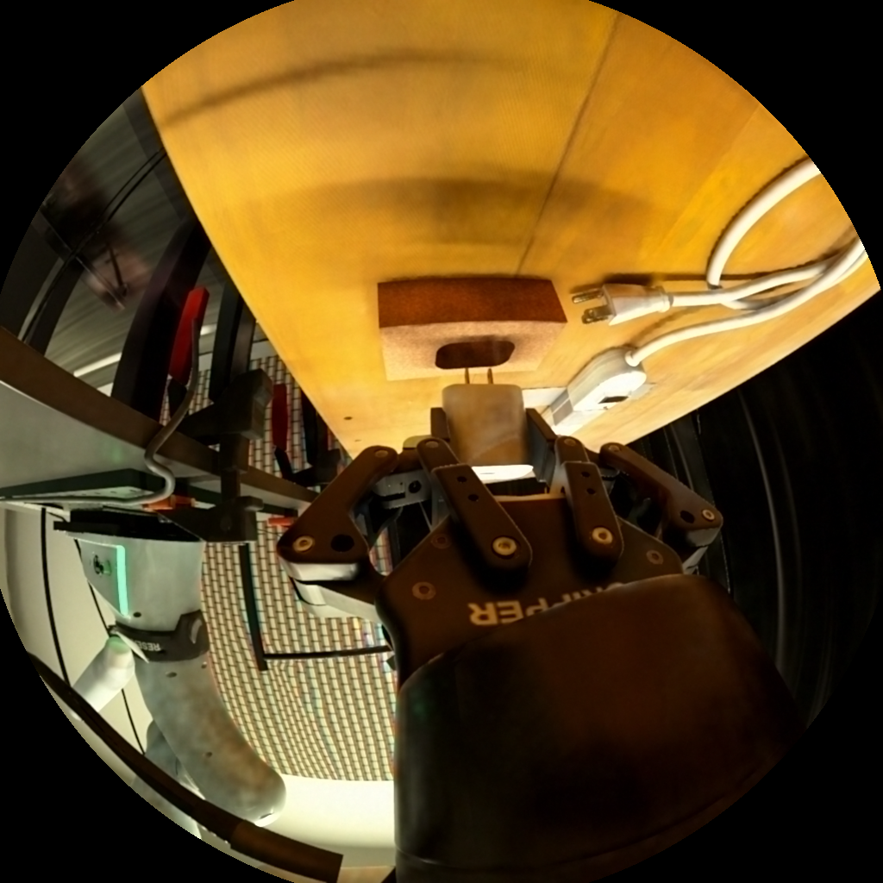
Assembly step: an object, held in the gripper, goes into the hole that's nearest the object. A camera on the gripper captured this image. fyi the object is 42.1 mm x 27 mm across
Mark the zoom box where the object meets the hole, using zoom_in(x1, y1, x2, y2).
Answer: zoom_in(390, 310, 580, 500)
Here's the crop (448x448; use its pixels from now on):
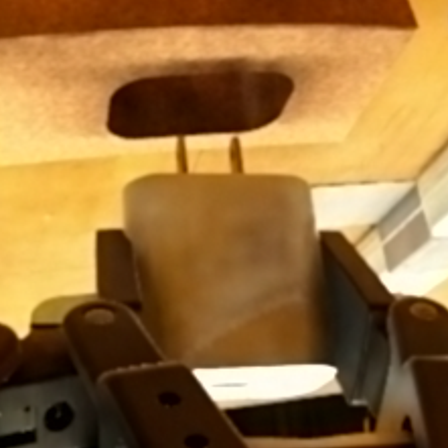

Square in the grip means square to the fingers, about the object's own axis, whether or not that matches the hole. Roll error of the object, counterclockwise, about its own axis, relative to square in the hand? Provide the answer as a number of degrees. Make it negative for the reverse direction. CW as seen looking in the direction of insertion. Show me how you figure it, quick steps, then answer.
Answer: Across its leading end, its midline runs from [176, 138] to [236, 139]
Square in the fingers, that would run from [176, 139] to [236, 139]
So it's rolled about 2° clockwise
So: -2

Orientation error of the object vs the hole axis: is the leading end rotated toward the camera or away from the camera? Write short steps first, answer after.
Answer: Leading end at [206, 139]
50 mm back along its center line: [227, 349]
If it were straight, that would be at [245, 350]
The difference has a component of 2.9 px toward the camera
At about 0.92 px/mm, that's 2.9 / 0.92 = 3.2 mm
Its back end leans asin(3.2 / 50) = 4° that way, so its leading end points away from the camera
So: Away
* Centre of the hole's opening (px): [199, 107]
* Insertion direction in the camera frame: [-0.13, -0.96, 0.27]
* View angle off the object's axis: 59 deg
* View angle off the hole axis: 60 deg
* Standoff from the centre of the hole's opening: 7.9 mm
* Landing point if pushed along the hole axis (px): [200, 110]
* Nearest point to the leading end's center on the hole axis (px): [205, 136]
